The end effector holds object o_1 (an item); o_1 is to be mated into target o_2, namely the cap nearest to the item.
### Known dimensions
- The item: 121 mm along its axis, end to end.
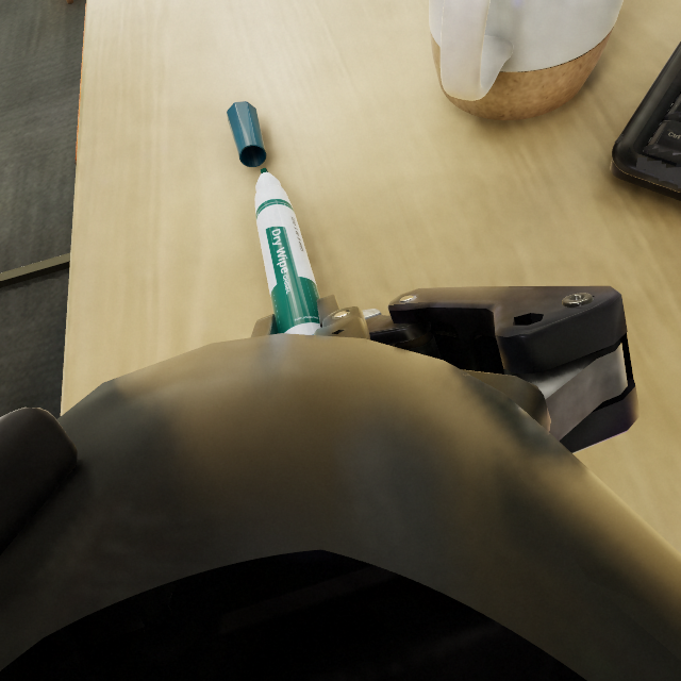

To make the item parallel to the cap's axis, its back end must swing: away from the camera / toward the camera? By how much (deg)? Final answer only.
away, 9.4°
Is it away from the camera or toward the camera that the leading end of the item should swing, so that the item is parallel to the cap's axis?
toward
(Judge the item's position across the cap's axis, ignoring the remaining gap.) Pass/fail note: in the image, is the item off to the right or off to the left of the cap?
Off to the right
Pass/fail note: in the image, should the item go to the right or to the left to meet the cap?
To the left
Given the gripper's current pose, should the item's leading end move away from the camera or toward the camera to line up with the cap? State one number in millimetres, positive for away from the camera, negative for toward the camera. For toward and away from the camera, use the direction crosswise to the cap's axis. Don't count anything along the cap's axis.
4.1
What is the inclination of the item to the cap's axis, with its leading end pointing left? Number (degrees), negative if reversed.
-1.1
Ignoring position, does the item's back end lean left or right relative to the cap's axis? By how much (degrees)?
left, 1.1°
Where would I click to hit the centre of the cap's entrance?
[252, 156]
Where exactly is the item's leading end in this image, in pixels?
[264, 171]
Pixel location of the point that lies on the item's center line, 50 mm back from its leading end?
[279, 233]
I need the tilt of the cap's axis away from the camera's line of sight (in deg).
39.7°
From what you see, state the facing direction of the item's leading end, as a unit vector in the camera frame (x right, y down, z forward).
[-0.23, -0.77, 0.60]
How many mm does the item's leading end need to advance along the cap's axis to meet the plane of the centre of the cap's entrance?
17.4 mm
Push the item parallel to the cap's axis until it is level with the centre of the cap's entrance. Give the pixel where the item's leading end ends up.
[258, 148]
